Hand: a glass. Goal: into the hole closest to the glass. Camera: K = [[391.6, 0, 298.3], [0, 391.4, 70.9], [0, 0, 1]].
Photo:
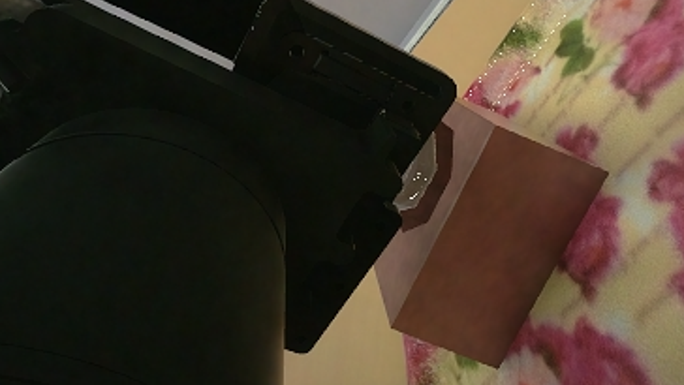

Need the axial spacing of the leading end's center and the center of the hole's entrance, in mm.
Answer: 6.4 mm
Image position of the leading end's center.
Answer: [402, 164]
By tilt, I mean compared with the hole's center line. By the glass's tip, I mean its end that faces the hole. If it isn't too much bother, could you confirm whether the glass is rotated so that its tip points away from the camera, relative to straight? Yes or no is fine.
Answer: Yes
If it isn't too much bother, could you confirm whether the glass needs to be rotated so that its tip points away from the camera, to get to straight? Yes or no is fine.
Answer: No
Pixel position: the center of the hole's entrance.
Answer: [420, 172]
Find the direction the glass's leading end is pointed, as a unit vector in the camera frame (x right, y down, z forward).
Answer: [0.87, 0.38, 0.33]
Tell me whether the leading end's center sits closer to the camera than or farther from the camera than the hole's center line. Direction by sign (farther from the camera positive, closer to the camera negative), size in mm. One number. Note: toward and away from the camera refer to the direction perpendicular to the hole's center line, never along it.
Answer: 8.0
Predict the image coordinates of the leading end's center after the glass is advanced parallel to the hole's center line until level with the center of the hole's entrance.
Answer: [414, 169]
